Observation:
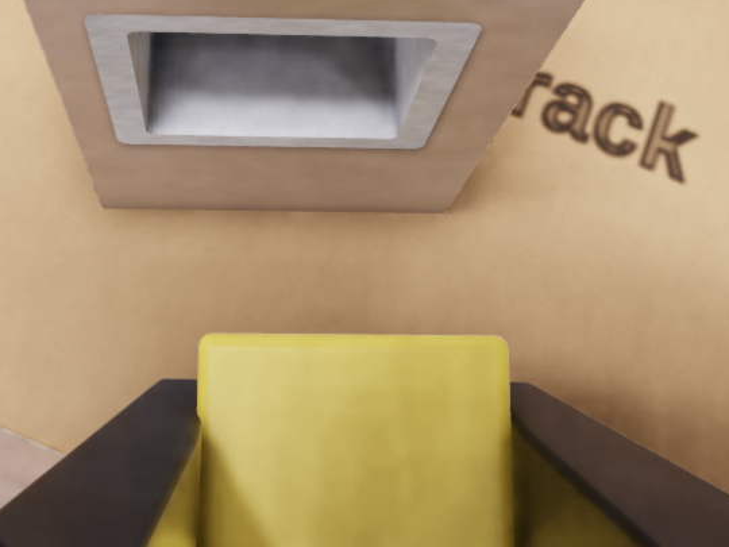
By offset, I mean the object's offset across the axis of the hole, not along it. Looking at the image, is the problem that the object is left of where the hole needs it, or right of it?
It's right of it.

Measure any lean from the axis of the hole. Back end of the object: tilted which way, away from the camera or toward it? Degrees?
Away from the camera, 5°
